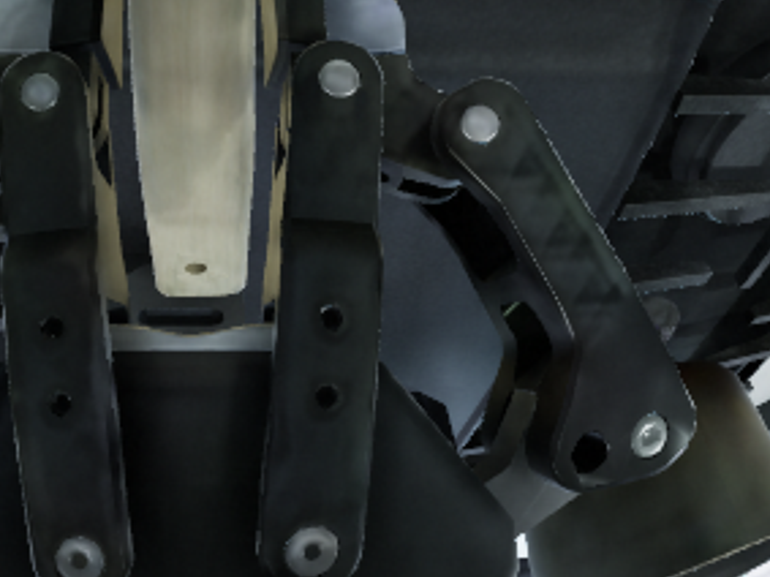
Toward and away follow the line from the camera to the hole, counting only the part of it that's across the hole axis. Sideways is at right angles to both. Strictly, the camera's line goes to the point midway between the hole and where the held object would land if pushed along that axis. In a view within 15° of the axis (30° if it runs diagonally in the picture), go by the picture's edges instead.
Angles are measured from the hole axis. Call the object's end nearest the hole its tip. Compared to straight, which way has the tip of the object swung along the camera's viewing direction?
Toward the camera
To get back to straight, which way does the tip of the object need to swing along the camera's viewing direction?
Away from the camera
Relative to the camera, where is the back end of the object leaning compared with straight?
Away from the camera
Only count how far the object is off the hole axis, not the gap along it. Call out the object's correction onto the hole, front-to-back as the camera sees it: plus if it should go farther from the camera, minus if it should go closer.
-6.5 mm
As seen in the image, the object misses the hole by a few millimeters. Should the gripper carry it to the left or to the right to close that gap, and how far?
To the left, 1.4 mm
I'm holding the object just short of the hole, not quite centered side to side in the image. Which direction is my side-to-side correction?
Leftward.
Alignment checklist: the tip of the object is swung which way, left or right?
right
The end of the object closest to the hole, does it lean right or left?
It leans right.
